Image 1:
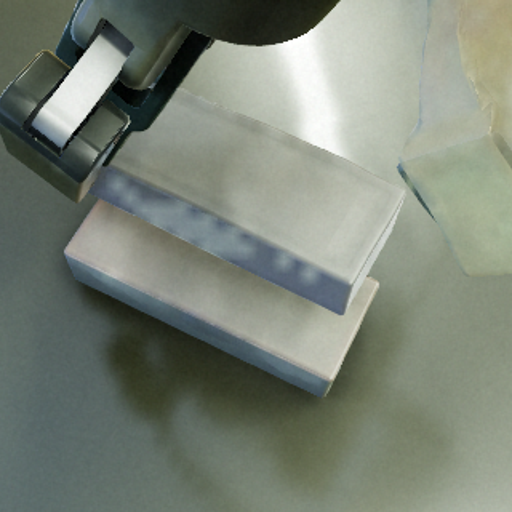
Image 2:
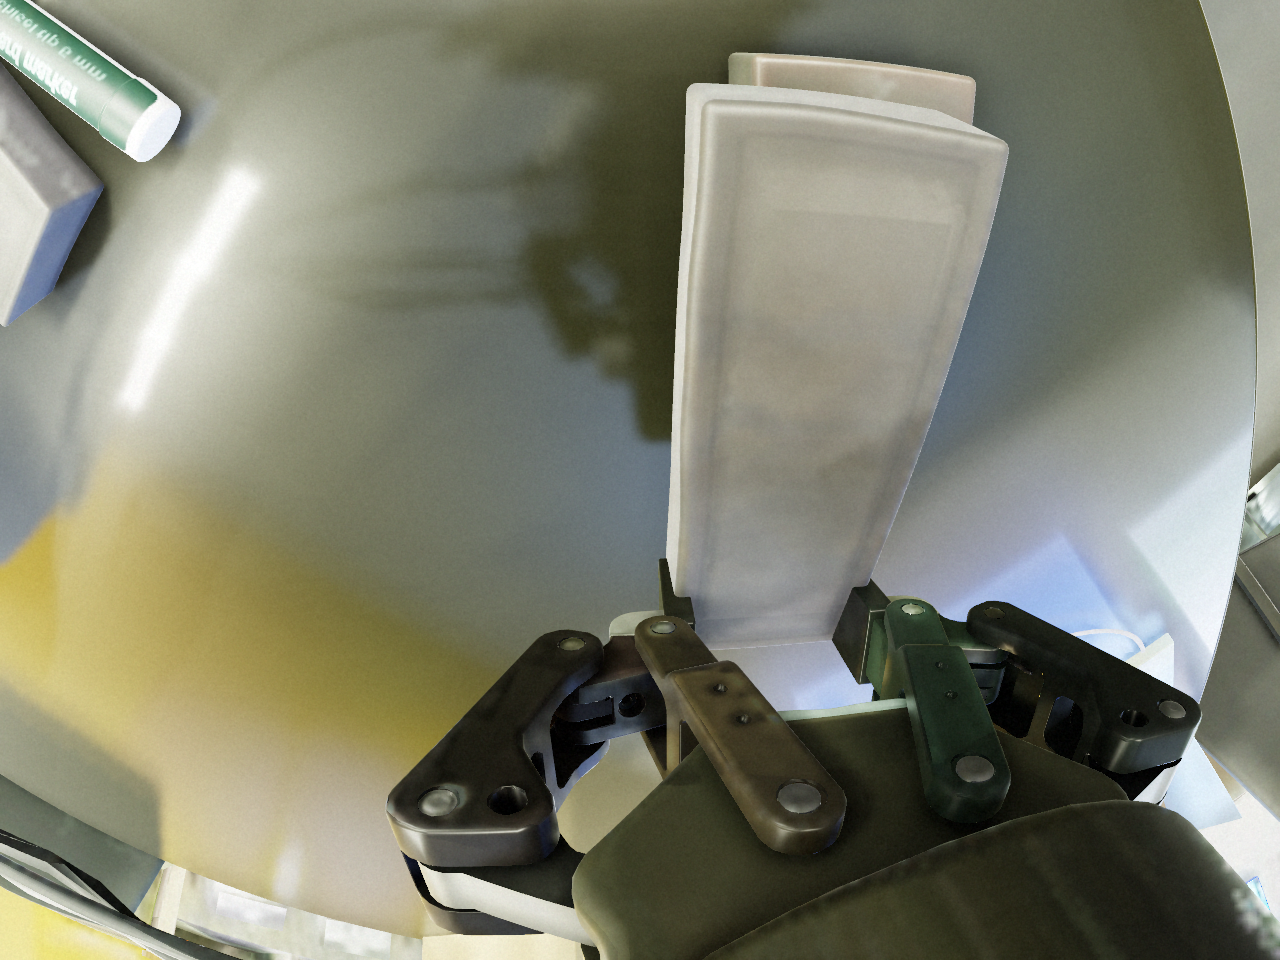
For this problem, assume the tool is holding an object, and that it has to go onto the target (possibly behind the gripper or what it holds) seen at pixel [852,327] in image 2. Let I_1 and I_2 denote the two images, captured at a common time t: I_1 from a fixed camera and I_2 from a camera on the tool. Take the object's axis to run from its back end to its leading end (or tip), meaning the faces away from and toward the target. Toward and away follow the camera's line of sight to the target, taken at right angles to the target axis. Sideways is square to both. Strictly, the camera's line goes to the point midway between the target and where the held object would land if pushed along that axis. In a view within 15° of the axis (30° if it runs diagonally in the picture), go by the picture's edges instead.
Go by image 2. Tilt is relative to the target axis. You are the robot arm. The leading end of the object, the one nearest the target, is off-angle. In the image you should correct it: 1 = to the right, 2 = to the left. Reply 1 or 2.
2
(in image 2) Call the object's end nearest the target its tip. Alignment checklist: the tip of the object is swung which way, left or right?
right
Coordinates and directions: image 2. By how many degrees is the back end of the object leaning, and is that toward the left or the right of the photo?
4.1°, toward the left.
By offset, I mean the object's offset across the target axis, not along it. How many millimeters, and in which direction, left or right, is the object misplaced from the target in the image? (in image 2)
22.1 mm, left
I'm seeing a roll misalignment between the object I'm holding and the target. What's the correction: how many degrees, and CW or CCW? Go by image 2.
2.8° CCW
